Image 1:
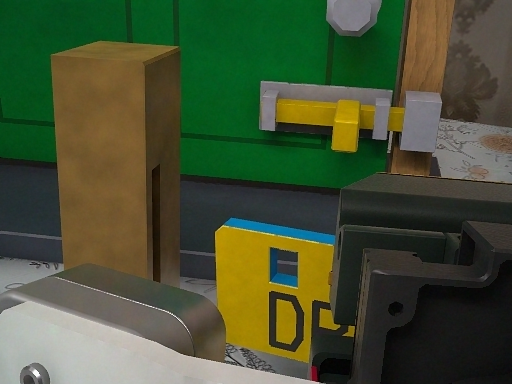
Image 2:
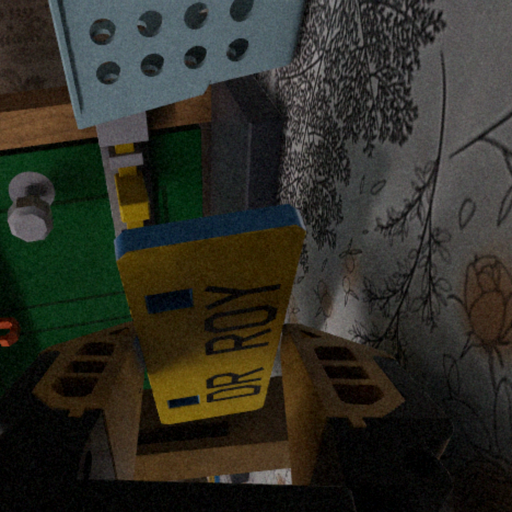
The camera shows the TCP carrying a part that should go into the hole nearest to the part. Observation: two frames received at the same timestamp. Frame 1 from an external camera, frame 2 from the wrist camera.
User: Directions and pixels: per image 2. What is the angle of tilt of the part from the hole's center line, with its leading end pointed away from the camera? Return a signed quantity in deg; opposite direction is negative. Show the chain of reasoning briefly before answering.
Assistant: Leading end at (211,409)
50 mm back along its center line: (210,362)
If it were straight, that would be at (211,338)
The difference has a component of 22.2 px toward the camera
At about 2.19 px/mm, that's 22.2 / 2.19 = 10.1 mm
Its tail end leans asin(10.1 / 50) = 12° that way, so its leading end points away from the camera
=> 12
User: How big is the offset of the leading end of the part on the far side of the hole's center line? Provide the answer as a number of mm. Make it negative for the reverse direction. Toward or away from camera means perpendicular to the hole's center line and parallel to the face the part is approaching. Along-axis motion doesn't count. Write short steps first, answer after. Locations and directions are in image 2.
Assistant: Image 2: leading end at (211,409), hole at (181,433)
Image 1: leading end at (220,280), hole at (156,230)
Let g be the gap along the axis, d the offset away from image 2's camera, and s the offset to the right in image 2
s ≈ 14.2 mm
In image 2 it looks 8.8 mm out along the axis: 0.48 g + 0.87 d - 0.05 s = 8.8
In image 1 it looks 23.7 mm out along the axis: 0.95 g + 0.29 d + 0.11 s = 23.7
Solving: g = 24.0 mm, d = -2.3 mm
=> -2.3
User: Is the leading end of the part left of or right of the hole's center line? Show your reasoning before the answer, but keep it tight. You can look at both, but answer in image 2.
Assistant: Leading end at (211,409), hole at (181,433)
Gap along the axis ≈ 24.1 mm
Pushed straight in, it lands at (211,436)
Its miss has a component of 29.6 px right
Scale that way ≈ 2.09 px/mm
Offset = 29.6 / 2.09 = 14.2 mm
=> right
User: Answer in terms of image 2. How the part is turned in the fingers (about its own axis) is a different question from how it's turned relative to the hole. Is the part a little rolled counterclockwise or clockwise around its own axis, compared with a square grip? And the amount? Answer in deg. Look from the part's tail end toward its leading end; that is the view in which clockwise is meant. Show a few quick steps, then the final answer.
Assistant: Across its leading end, its midline runs from (164,417) to (257,401)
Square in the fingers, that would run from (163,408) to (259,410)
So it's rolled about 11° counterclockwise
=> 11° counterclockwise
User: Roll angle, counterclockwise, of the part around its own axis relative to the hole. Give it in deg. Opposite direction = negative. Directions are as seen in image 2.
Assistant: 3
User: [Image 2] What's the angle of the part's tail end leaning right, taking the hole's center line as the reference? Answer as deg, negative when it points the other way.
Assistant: -1
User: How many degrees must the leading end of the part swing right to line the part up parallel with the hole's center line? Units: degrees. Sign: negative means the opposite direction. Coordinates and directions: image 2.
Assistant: -1
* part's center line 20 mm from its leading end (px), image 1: (275,291)
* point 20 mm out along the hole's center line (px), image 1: (212,237)
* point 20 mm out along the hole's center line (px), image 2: (179,411)
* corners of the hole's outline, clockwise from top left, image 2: (133,430), (227,420), (230,435), (133,445)
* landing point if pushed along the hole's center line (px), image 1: (153,271)
